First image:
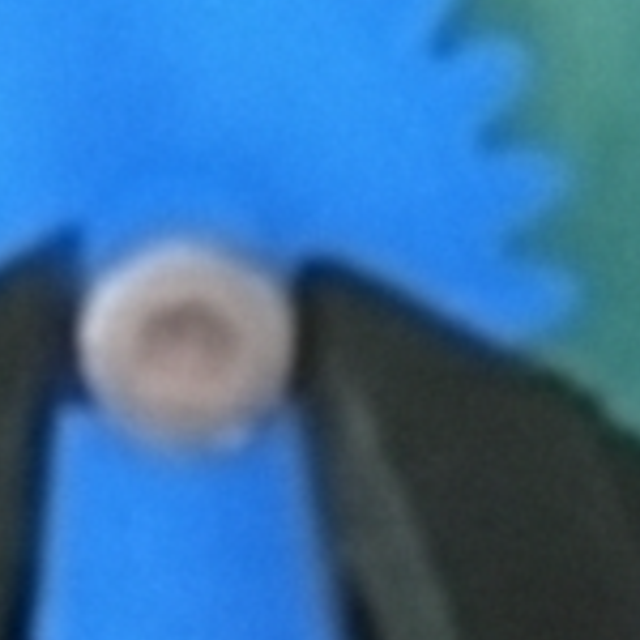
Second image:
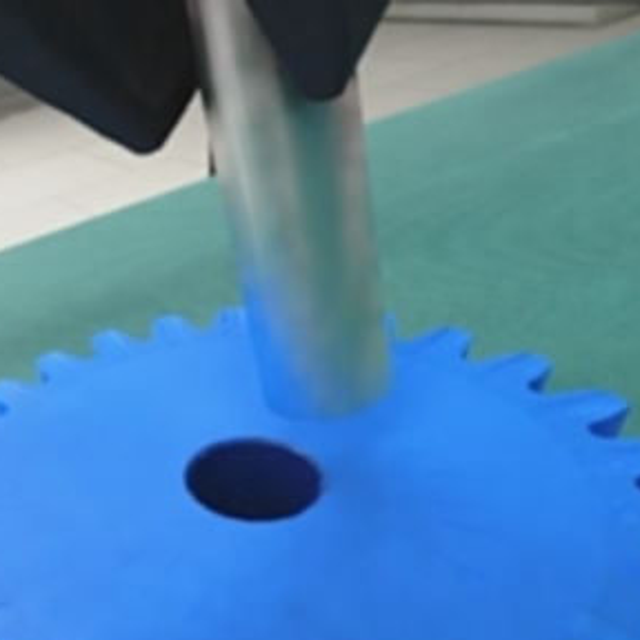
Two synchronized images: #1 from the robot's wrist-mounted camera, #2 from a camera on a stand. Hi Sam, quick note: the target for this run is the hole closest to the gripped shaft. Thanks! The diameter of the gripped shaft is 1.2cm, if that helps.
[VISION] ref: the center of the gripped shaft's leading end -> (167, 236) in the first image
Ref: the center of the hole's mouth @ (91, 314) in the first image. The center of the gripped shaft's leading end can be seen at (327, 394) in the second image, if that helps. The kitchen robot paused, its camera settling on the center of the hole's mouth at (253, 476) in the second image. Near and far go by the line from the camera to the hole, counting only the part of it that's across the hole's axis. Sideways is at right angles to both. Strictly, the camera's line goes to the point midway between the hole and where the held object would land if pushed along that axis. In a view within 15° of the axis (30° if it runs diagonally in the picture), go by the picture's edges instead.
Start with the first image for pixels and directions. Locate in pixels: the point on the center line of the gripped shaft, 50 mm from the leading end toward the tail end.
(191, 349)
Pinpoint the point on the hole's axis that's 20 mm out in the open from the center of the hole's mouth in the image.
(164, 351)
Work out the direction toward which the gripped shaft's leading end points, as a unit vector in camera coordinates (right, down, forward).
[-0.06, -0.02, 1.00]
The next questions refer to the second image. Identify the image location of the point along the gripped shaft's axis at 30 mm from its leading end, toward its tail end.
(275, 81)
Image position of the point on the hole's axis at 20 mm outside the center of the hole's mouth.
(262, 310)
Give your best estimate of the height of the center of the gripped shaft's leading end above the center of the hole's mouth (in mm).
8.4 mm
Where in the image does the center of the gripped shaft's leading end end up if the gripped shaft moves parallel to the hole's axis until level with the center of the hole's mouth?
(319, 458)
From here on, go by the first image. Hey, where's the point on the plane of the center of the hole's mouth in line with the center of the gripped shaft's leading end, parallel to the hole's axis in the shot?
(136, 225)
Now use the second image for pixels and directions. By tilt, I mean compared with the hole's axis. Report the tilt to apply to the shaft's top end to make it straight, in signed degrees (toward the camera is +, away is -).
+7°
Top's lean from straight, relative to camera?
7° away from the camera.
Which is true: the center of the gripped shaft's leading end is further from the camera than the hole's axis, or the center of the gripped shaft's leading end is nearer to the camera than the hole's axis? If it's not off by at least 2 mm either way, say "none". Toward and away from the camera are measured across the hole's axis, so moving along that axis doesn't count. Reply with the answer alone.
Further
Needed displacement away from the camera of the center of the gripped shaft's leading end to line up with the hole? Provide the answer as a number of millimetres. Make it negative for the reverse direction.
-4.0
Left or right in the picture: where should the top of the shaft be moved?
Right
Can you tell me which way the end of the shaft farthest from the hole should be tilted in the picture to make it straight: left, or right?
Right
